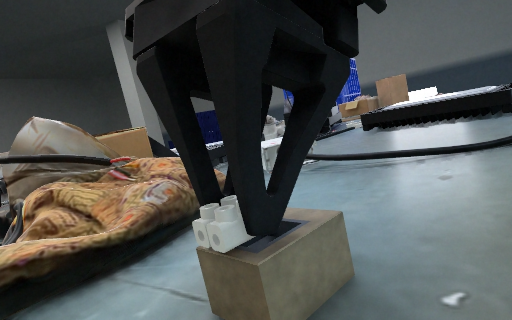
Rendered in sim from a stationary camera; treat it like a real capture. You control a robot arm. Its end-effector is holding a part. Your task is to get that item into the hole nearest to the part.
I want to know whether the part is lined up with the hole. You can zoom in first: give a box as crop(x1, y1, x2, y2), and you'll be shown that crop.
crop(80, 70, 330, 320)
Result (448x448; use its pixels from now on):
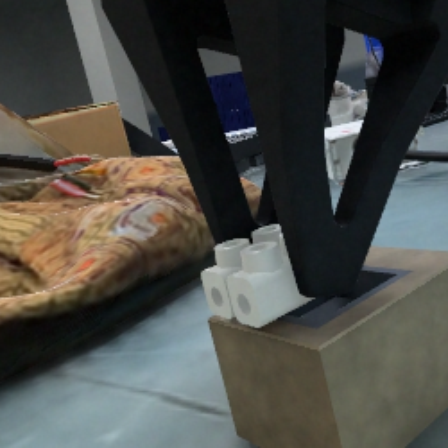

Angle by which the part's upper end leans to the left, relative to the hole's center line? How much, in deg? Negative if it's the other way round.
-0.3

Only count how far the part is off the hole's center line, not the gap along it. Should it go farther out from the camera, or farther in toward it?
Farther out from the camera, 8.5 mm.

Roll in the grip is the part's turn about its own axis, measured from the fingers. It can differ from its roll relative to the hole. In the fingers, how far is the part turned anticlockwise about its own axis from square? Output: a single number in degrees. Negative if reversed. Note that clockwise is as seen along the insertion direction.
-5.2

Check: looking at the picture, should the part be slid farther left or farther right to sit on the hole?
Farther right

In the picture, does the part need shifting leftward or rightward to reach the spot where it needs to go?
It needs shifting rightward.

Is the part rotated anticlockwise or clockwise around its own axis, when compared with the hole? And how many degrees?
clockwise, 2.1°

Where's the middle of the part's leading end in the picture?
(278, 299)

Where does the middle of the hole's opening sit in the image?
(324, 290)

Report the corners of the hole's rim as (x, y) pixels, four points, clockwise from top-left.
(250, 306), (329, 266), (398, 274), (318, 321)

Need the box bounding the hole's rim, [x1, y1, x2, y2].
[250, 266, 398, 321]

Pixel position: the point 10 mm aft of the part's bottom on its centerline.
(268, 257)

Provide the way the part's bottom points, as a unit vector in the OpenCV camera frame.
[0.21, 0.97, 0.13]

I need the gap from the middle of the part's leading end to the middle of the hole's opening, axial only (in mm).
3.6 mm

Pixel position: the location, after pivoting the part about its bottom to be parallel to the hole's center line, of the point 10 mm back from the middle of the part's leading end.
(267, 257)

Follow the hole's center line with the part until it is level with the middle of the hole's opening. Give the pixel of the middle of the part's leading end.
(281, 314)
